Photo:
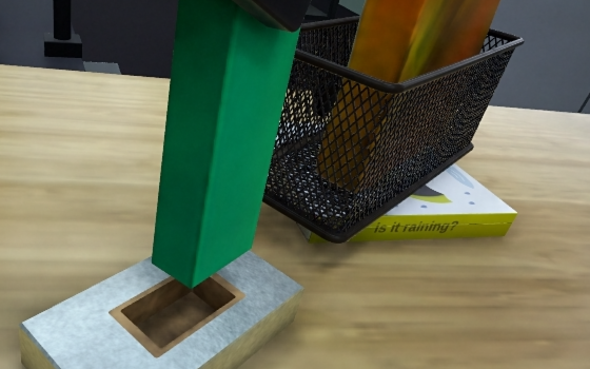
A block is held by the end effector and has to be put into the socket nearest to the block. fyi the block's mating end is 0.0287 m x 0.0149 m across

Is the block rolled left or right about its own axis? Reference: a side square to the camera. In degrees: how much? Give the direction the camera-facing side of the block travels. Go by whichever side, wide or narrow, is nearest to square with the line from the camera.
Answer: Left, 34 degrees
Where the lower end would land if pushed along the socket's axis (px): x=197, y=288
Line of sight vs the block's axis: 54 degrees
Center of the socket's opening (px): x=180, y=303
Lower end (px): x=203, y=255
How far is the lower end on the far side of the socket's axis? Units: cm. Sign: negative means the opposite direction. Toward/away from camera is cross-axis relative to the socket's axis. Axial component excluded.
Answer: 0.73
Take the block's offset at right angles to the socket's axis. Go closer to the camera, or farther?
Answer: Closer.
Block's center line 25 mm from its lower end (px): x=216, y=179
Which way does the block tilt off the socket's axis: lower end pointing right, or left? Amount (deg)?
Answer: Right, 1 degree
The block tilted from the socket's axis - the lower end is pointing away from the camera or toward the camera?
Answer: Toward
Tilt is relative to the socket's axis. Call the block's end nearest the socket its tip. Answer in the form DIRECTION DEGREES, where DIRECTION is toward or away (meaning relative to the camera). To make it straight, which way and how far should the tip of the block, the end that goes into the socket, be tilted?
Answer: away 4
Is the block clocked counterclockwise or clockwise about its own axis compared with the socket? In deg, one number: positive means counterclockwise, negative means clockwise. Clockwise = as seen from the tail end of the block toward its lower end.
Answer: 4
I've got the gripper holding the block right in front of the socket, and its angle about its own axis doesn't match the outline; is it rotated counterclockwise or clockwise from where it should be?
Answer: It's rotated 4° counterclockwise from where it should be.
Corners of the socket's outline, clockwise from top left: x=119, y=310, x=196, y=266, x=236, y=296, x=160, y=349
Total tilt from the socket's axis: 4 degrees
